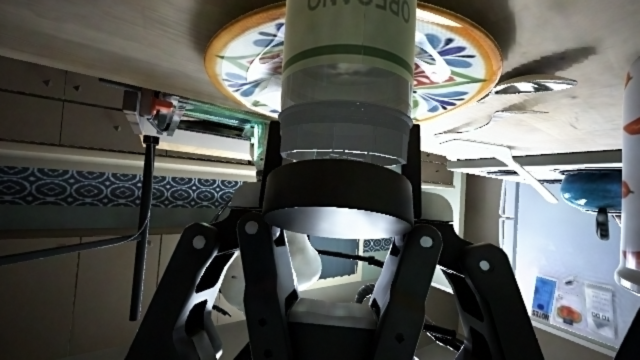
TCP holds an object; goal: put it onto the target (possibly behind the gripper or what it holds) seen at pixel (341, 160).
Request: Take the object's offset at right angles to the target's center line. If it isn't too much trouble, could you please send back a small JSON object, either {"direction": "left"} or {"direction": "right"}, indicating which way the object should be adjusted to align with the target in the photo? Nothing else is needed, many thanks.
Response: {"direction": "right"}

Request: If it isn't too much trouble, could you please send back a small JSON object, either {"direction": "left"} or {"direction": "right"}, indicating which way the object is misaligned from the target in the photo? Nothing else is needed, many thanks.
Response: {"direction": "left"}

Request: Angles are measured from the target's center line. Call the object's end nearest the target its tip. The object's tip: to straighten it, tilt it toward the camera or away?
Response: Toward, by 19.6°.
